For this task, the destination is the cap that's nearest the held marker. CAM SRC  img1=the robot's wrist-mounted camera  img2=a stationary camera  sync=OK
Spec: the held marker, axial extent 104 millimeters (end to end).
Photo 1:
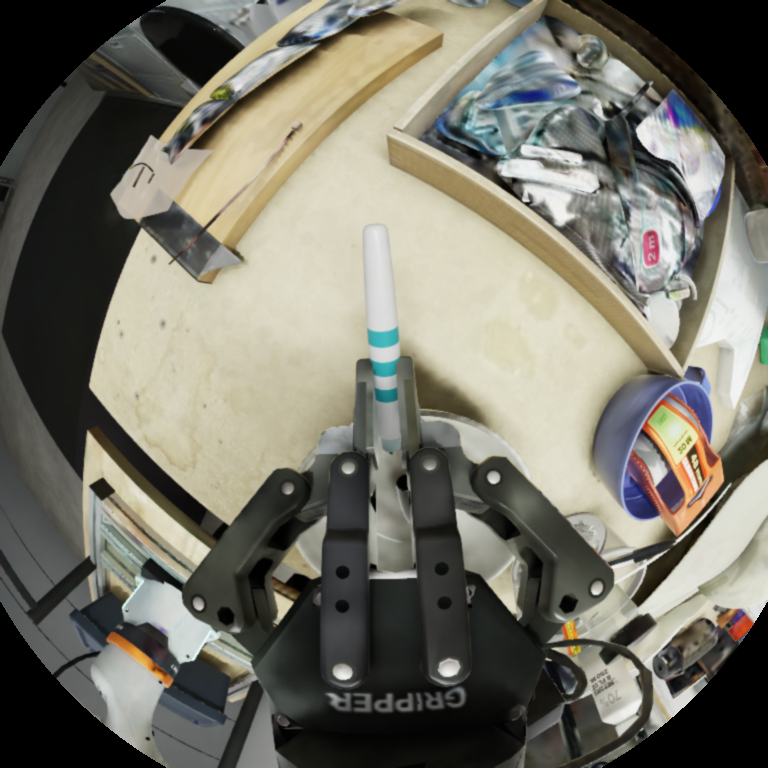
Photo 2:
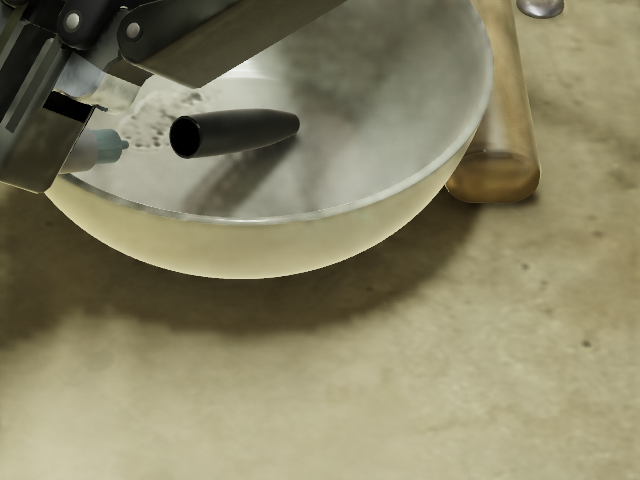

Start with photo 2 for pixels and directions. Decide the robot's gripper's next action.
Swing the held marker's tail end 4.5° toward the viewer, pivoting on its leading end. Shift the held marker 5.3 mm away from the viewer. Then slide it straight in.
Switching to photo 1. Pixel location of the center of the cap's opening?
(406, 482)
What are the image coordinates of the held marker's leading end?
(391, 453)
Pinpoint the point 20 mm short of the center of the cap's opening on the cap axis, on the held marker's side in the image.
(402, 461)
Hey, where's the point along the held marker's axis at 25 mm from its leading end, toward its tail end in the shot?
(389, 416)
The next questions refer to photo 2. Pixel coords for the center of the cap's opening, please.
(185, 137)
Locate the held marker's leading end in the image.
(127, 144)
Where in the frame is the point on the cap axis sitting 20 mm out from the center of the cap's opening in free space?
(138, 143)
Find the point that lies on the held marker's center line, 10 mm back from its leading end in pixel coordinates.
(100, 146)
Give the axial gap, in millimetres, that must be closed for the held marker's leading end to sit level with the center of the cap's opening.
30.4 mm
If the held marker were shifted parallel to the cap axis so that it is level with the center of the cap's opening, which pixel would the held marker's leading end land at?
(199, 135)
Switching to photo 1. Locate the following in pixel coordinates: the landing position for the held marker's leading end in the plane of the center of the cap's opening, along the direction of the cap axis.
(399, 487)
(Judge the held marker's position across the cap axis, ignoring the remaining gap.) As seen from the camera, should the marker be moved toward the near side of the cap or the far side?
far
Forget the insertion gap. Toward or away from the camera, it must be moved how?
Away from the camera
